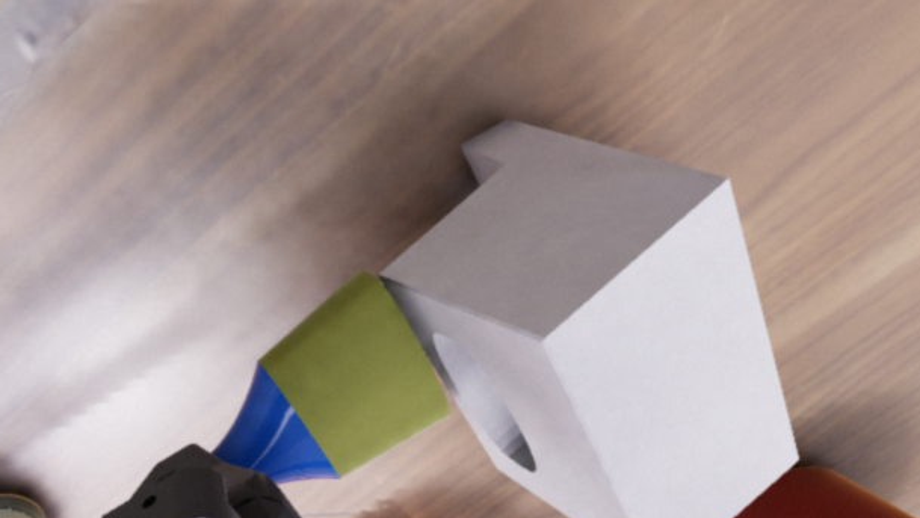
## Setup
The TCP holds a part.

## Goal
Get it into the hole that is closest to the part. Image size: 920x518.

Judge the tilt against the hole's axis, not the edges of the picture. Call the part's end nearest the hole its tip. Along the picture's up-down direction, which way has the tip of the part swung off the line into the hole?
Downward
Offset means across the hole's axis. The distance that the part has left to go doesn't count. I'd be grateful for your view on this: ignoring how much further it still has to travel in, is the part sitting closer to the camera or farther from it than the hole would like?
farther
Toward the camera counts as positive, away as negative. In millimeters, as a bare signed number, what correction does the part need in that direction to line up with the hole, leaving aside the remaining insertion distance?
3.6
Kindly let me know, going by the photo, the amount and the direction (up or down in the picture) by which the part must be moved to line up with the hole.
Down, 27.9 mm
